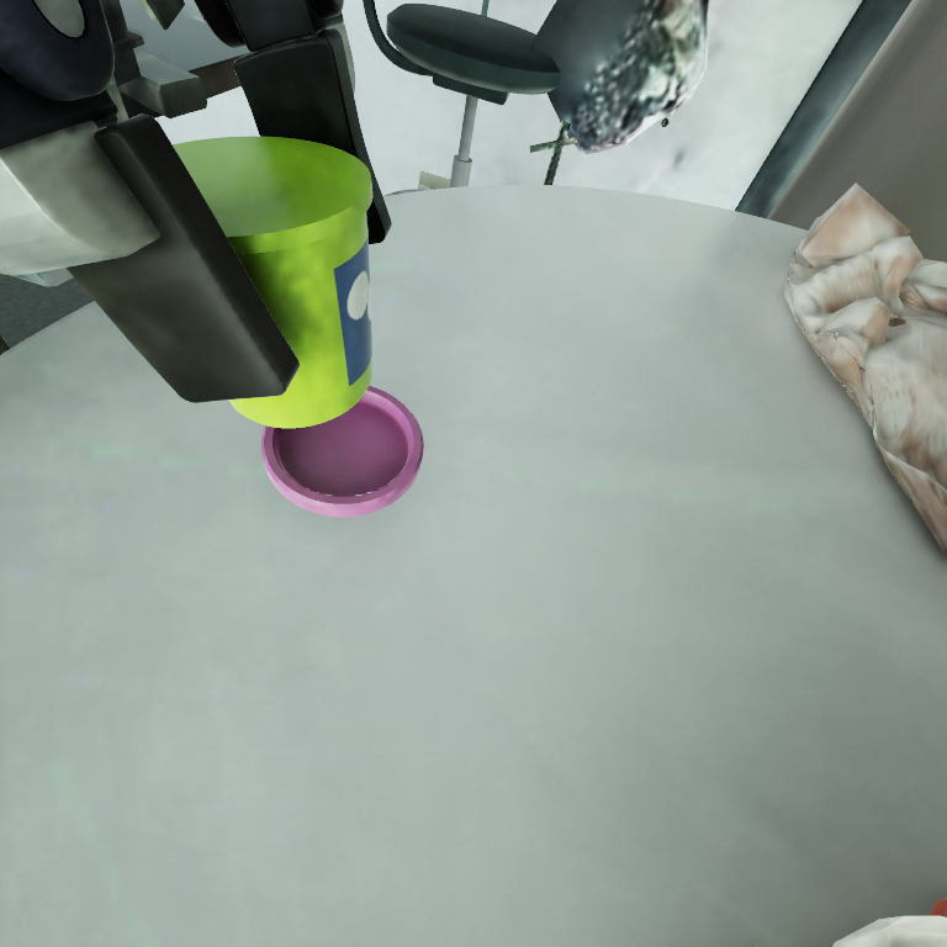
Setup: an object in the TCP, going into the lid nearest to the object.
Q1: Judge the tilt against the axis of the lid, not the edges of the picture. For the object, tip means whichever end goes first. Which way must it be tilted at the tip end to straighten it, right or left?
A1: left
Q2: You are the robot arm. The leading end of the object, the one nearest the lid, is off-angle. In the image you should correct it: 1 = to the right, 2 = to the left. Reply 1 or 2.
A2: 2
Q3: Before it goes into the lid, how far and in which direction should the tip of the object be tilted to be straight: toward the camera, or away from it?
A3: 3.7° away from the camera
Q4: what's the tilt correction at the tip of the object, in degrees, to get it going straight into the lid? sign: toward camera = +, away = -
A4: -3.7°
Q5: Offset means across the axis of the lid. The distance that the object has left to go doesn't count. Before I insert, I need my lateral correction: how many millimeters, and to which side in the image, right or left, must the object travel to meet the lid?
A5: 9 mm, right
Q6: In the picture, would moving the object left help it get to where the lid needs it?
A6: No
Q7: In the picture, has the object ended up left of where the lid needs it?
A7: Yes
